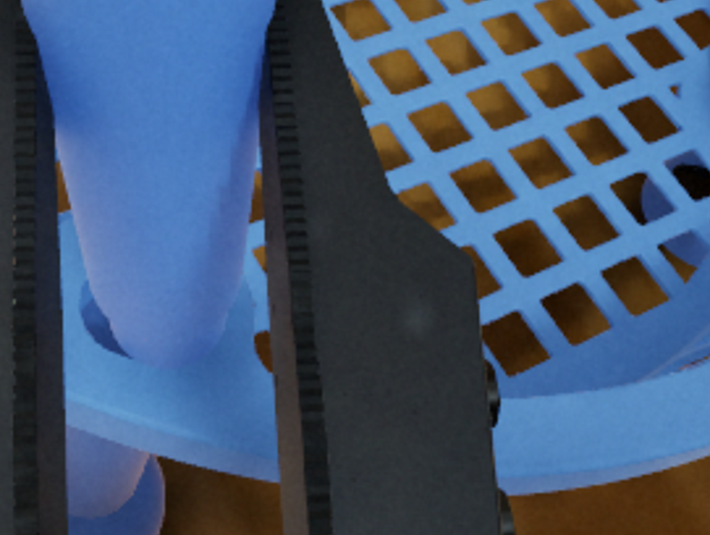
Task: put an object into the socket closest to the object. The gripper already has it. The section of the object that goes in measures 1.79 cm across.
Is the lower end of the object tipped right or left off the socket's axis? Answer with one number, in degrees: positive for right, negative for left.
7
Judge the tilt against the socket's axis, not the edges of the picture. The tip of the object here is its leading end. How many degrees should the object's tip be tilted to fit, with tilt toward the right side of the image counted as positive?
-7°
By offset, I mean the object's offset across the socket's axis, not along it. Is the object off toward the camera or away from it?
toward
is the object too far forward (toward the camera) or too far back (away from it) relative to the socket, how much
too far forward, 4.4 mm
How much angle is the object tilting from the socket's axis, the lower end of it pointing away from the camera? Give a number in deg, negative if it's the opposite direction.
11
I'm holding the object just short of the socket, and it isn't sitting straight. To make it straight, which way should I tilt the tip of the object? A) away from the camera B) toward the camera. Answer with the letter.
B
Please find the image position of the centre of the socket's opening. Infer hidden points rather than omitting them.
[137, 305]
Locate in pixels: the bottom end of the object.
[167, 314]
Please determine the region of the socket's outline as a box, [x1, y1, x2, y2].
[79, 255, 194, 358]
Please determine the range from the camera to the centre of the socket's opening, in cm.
18.4 cm
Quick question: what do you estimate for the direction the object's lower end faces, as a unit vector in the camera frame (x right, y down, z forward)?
[0.01, 0.40, 0.92]
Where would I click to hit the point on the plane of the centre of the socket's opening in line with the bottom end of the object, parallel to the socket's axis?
[159, 338]
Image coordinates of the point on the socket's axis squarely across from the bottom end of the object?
[144, 280]
